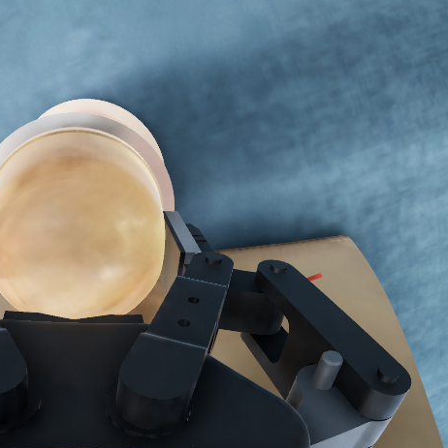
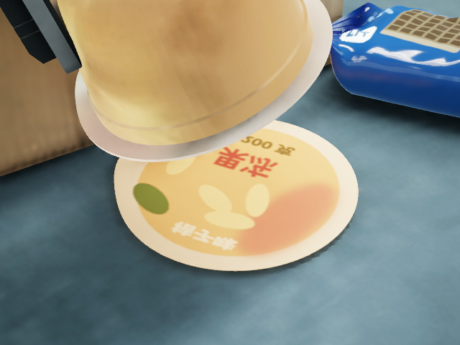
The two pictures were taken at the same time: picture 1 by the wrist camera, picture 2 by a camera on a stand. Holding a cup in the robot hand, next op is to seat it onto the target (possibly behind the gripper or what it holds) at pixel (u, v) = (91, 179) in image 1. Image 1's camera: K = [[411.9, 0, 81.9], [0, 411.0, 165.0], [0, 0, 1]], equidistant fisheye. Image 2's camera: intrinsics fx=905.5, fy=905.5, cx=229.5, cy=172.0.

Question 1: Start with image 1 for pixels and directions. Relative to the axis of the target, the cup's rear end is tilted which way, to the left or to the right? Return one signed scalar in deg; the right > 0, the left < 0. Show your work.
Leading end at (79, 216)
50 mm back along its center line: (80, 273)
If it were straight, that would be at (31, 268)
The difference has a component of 46.6 px to the right
At about 2.87 px/mm, that's 46.6 / 2.87 = 16.2 mm
Its rear end leans asin(16.2 / 50) = 19° that way, so its leading end points to the left
Answer: 19

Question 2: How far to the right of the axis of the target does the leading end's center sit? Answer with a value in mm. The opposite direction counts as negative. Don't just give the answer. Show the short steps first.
Leading end at (79, 216), target at (91, 179)
Gap along the axis ≈ 53.5 mm
Pushed straight on, it lands at (110, 182)
Its miss has a component of 18.6 px to the right
Scale that way ≈ 1.73 px/mm
Offset = 18.6 / 1.73 = 10.8 mm
Answer: 10.8

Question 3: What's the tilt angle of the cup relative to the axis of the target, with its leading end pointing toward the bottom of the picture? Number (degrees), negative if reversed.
0

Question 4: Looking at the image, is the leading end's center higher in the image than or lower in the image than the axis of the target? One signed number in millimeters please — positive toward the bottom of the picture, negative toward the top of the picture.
0.4

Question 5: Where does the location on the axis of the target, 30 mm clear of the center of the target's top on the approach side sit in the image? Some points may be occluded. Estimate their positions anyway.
(73, 196)

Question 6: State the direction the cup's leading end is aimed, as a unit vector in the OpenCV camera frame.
[-0.01, -0.26, 0.96]

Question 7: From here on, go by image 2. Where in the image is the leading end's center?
(195, 64)

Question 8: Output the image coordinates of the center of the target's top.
(231, 184)

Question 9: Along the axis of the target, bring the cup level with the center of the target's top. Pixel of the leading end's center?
(202, 190)
